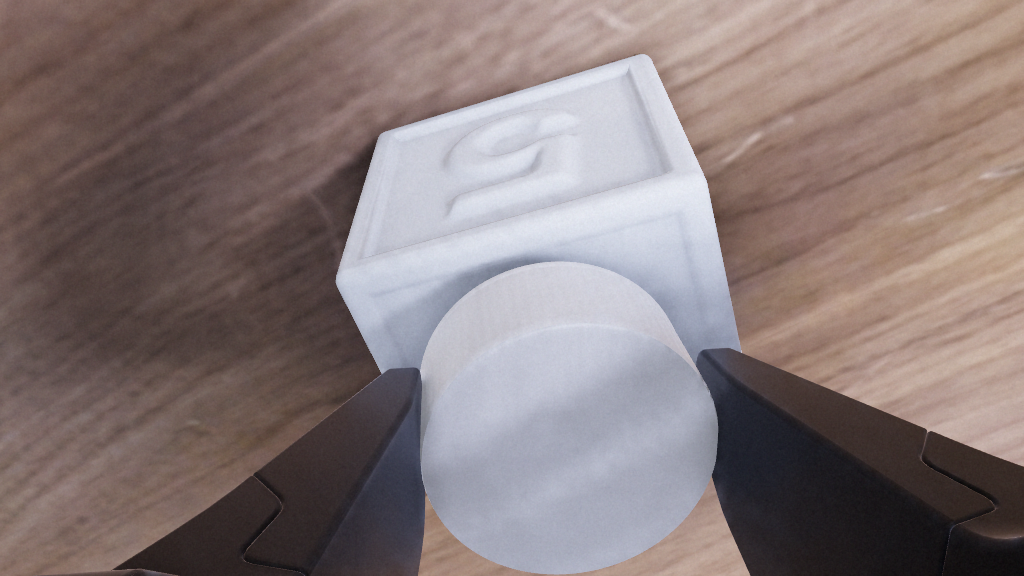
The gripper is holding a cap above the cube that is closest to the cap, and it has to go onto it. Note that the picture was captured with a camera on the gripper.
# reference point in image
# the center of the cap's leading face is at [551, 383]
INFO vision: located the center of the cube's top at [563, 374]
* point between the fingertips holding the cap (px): [545, 397]
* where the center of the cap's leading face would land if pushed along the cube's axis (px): [549, 346]
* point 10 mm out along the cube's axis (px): [567, 419]
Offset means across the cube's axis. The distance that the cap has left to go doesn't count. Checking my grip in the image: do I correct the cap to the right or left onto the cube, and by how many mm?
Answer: Right, 2 mm
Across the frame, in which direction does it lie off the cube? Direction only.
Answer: left
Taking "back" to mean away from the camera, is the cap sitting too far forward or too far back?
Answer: too far forward
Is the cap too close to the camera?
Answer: Yes.
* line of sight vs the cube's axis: 39°
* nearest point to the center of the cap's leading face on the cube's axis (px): [567, 412]
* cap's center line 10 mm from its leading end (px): [562, 422]
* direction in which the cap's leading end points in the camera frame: [-0.09, -0.40, 0.91]
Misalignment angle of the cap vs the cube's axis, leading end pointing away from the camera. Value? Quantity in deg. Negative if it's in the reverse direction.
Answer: +9
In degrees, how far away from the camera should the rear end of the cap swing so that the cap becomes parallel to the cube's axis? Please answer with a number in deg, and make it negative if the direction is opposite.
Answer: +9
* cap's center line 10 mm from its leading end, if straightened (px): [555, 433]
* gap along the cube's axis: 9 mm
